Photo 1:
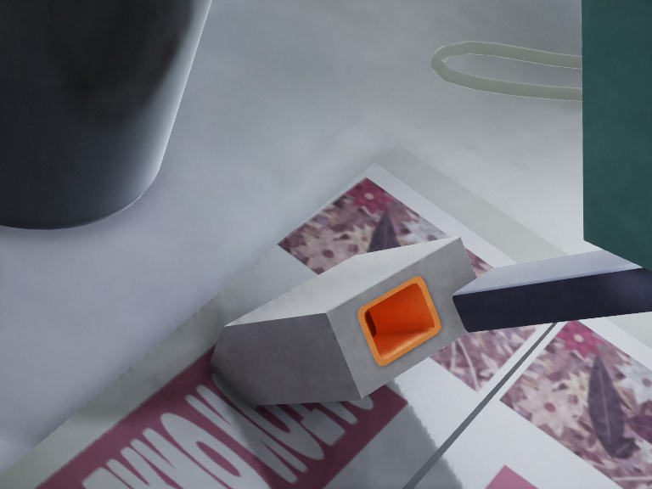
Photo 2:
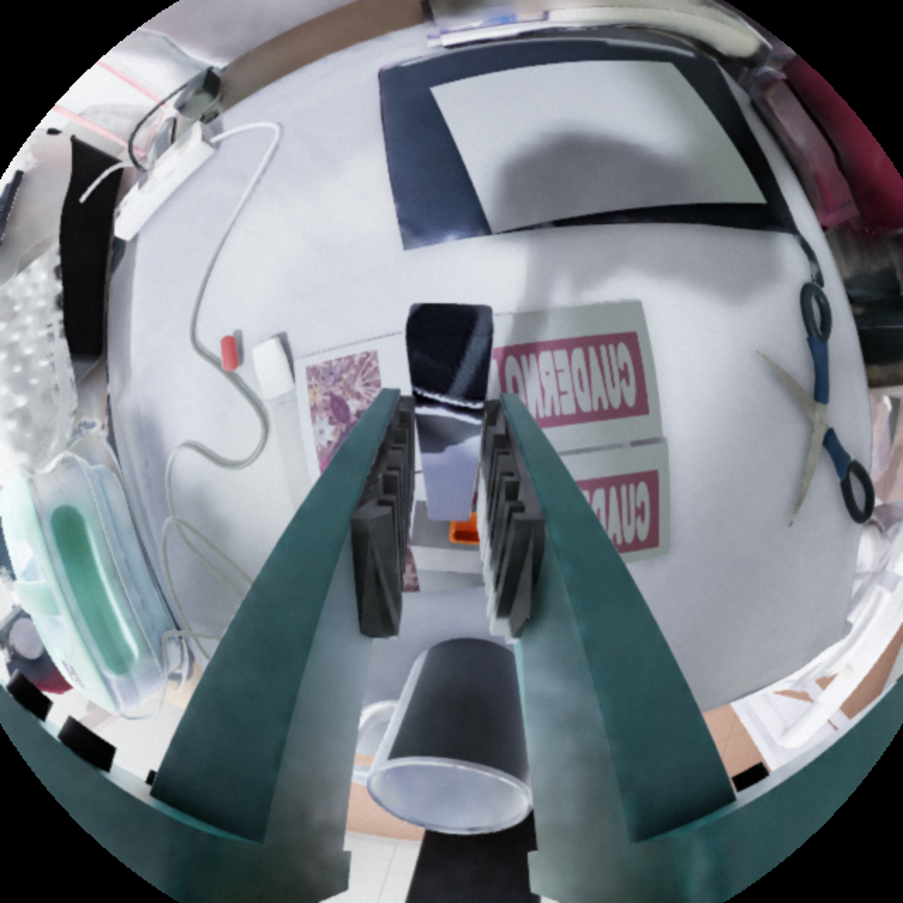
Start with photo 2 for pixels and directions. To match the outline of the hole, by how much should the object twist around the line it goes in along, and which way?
Clockwise, 2°.

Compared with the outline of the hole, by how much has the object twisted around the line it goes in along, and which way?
Anticlockwise, 2°.

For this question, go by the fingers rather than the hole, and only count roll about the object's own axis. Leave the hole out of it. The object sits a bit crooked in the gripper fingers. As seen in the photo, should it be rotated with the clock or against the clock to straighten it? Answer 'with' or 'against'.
against

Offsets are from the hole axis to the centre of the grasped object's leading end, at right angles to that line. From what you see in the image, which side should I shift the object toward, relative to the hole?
The right

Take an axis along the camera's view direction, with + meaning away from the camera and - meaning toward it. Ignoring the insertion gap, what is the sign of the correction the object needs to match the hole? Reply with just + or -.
-
